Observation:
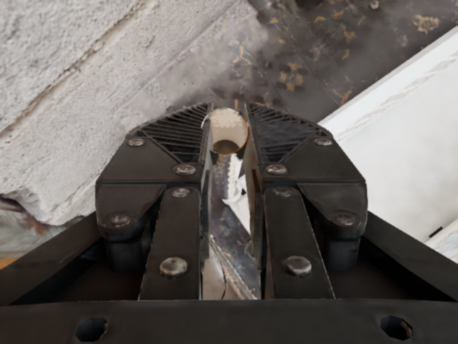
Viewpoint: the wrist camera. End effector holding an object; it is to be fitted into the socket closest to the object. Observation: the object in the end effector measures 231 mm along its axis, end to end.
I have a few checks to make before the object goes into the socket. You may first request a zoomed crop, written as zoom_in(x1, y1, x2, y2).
zoom_in(180, 140, 280, 240)
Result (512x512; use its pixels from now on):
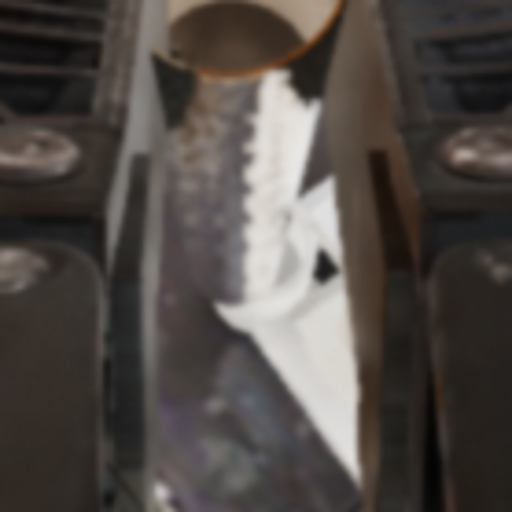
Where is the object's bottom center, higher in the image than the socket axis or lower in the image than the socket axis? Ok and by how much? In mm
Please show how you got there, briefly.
Bottom at (234, 263), socket at (262, 246)
Gap along the axis ≈ 4.8 mm
Pushed straight in, it lands at (234, 267)
Its miss has a component of 21.1 px down in the image
Scale that way ≈ 5.39 px/mm
Offset = 21.1 / 5.39 = 3.9 mm
So: lower, 3.9 mm
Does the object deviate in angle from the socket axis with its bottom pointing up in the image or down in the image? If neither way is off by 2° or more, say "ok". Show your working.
Bottom at (234, 263)
50 mm back along its center line: (234, 236)
If it were straight, that would be at (232, 214)
The difference has a component of 22.2 px down in the image
At about 6.34 px/mm, that's 22.2 / 6.34 = 3.5 mm
Its back end leans asin(3.5 / 50) = 4° that way, so its bottom points up in the image
So: up
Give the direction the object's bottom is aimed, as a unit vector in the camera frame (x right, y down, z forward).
[-0.01, 0.13, 0.99]
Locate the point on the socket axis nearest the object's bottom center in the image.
(262, 242)
